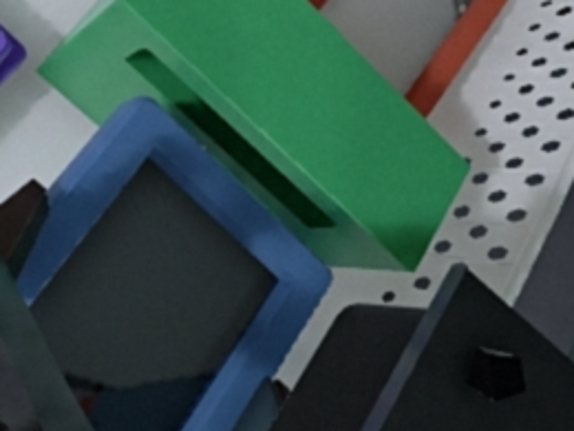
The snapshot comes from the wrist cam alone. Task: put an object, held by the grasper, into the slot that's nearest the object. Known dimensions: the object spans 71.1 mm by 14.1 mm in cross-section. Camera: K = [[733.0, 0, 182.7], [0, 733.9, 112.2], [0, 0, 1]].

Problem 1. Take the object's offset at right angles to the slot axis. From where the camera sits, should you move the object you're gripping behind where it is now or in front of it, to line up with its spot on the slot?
Behind

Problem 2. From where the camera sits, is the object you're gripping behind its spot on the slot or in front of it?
In front

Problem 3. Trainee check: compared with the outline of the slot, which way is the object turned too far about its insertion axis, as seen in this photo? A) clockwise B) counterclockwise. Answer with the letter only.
A

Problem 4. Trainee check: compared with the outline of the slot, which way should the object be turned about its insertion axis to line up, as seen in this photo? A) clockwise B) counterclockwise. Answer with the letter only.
B

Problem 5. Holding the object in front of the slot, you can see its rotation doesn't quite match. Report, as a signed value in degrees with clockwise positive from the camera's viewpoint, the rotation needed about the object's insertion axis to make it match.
-1.6 degrees

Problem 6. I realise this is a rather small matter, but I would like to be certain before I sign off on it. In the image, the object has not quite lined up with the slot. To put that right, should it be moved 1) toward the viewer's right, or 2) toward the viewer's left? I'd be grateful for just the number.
2
